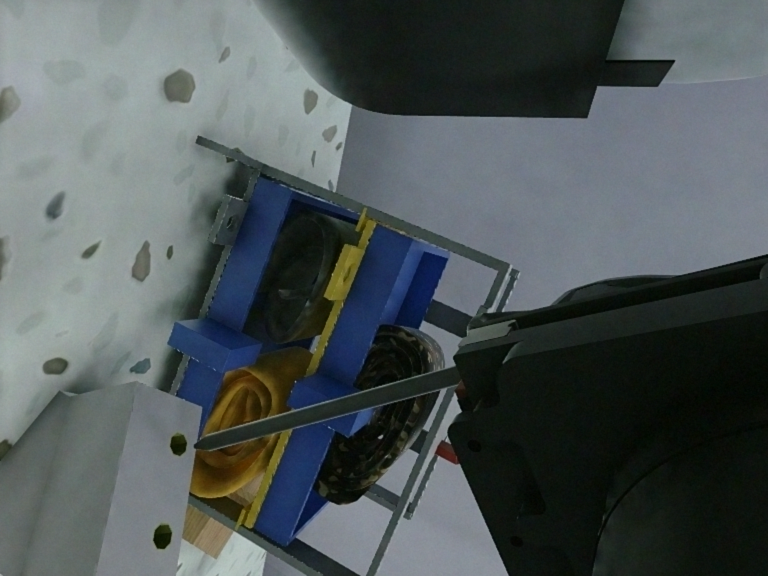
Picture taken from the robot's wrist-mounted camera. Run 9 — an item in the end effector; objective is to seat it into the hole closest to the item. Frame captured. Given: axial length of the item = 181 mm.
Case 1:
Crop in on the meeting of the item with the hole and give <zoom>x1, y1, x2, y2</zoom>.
<zoom>140, 370, 280, 510</zoom>
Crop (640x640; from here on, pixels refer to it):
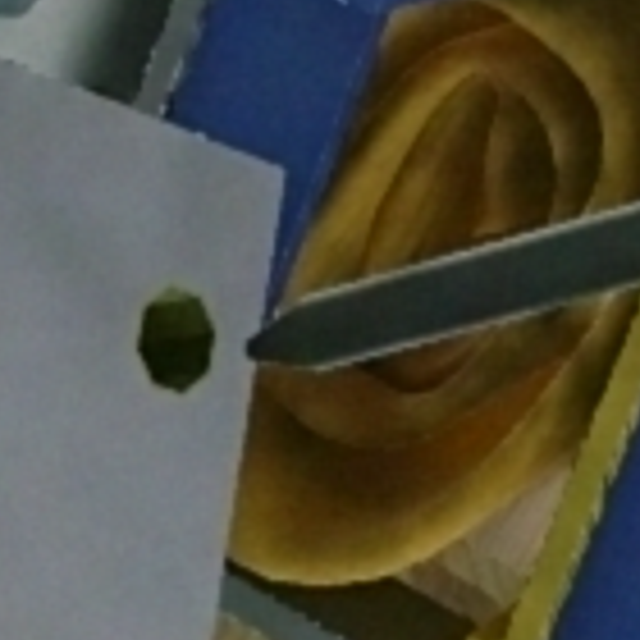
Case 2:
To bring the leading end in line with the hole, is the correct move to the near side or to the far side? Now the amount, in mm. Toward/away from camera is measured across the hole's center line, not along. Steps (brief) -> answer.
Leading end at (251, 350), hole at (176, 340)
Gap along the axis ≈ 12.0 mm
Pushed straight in, it lands at (151, 366)
Its miss has a component of 27.6 px to the near side
Scale that way ≈ 8.43 px/mm
Offset = 27.6 / 8.43 = 3.3 mm
=> Far side, 3.3 mm
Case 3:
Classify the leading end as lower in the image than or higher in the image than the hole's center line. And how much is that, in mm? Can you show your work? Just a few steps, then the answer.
Leading end at (251, 350), hole at (176, 340)
Gap along the axis ≈ 12.0 mm
Pushed straight in, it lands at (151, 366)
Its miss has a component of 21.7 px toward the bottom of the picture
Scale that way ≈ 11.26 px/mm
Offset = 21.7 / 11.26 = 1.9 mm
=> Lower, 1.9 mm
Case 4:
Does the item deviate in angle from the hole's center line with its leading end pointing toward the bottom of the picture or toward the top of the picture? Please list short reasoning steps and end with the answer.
Leading end at (251, 350)
30 mm back along its center line: (515, 277)
If it were straight, that would be at (520, 305)
The difference has a component of 28.5 px toward the top of the picture
At about 12.16 px/mm, that's 28.5 / 12.16 = 2.3 mm
Its tail end leans asin(2.3 / 30) = 4° that way, so its leading end points toward the bottom of the picture
=> Down
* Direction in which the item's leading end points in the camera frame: [-0.87, 0.31, 0.38]
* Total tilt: 4 degrees
